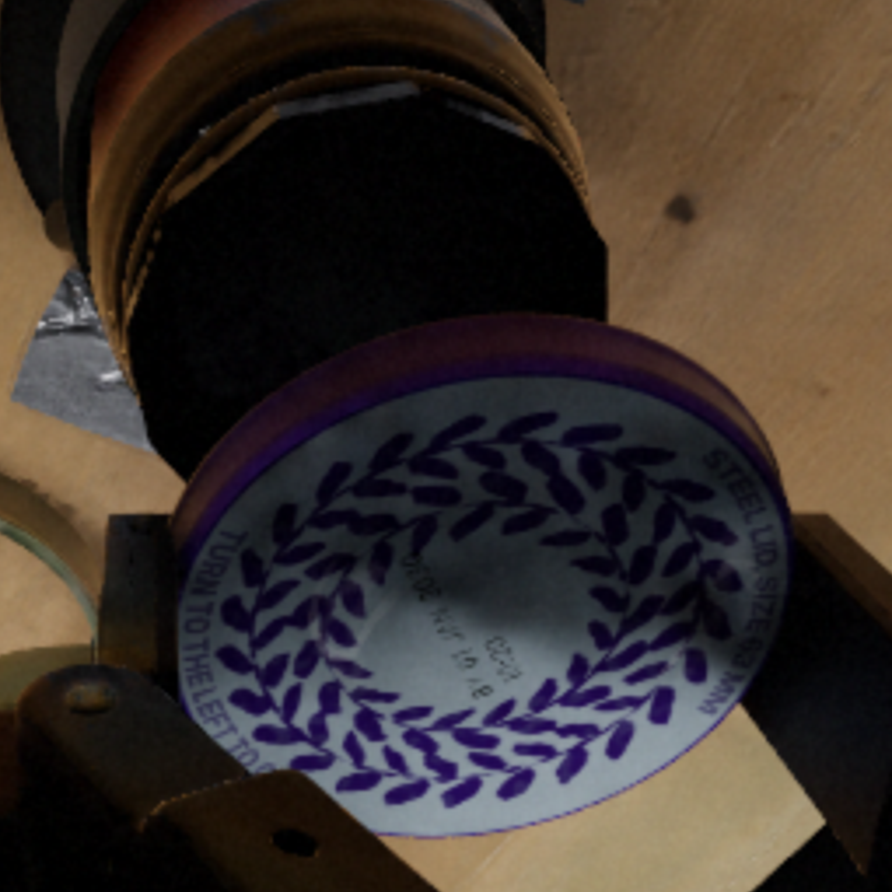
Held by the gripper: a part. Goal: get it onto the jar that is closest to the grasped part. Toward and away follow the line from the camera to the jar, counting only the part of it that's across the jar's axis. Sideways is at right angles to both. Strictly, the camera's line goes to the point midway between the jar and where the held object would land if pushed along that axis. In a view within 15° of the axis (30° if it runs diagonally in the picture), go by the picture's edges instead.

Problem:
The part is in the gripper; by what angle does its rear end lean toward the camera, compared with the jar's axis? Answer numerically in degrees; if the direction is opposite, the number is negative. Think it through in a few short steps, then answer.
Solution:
Leading end at (464, 587)
10 mm back along its center line: (480, 650)
If it were straight, that would be at (482, 638)
The difference has a component of 11.6 px away from the camera
At about 7.98 px/mm, that's 11.6 / 7.98 = 1.5 mm
Its rear end leans asin(1.5 / 10) = 9° that way, so its leading end points toward the camera
Answer: -9

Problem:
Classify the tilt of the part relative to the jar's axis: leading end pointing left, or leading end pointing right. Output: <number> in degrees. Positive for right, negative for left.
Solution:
3

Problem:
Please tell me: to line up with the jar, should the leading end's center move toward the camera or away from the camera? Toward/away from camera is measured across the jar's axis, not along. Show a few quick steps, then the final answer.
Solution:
Leading end at (464, 587), jar at (370, 349)
Gap along the axis ≈ 39.6 mm
Pushed straight on, it lands at (409, 426)
Its miss has a component of 86.1 px away from the camera
Scale that way ≈ 7.26 px/mm
Offset = 86.1 / 7.26 = 11.9 mm
Answer: toward

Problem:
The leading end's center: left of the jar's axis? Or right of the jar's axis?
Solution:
right
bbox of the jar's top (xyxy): [131, 99, 609, 556]
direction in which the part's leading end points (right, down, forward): [-0.04, -0.70, 0.71]
